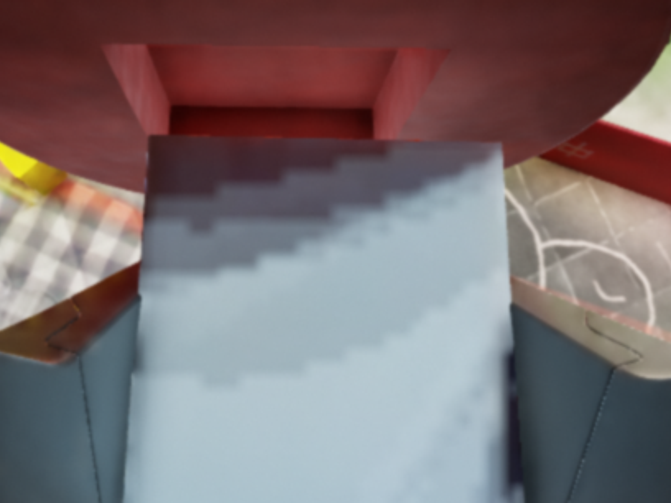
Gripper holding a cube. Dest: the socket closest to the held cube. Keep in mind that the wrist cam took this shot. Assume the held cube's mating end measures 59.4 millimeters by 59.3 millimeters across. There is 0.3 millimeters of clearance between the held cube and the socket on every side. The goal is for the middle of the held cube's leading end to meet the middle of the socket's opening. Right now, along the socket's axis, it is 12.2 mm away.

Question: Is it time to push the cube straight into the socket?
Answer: No. Tilt the cube's rear end 6 deg toward the viewer, pivoting on its leading end. Shift the cube 0.83 cm to the left and 0.28 cm toward the viewer. Then guide it straight in.
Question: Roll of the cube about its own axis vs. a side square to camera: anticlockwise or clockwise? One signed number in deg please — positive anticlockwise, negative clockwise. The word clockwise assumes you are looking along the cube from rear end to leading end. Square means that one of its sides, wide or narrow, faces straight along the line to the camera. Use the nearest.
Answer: -5
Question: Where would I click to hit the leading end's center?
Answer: (307, 178)
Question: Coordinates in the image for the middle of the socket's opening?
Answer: (271, 123)
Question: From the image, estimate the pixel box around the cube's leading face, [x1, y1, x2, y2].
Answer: [144, 133, 504, 204]
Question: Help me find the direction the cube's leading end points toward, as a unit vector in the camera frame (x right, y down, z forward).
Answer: [0.03, -0.99, 0.17]
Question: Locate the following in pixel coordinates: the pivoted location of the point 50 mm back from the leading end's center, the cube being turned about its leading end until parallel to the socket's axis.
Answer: (308, 418)
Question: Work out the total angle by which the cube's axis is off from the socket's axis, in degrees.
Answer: 6 deg
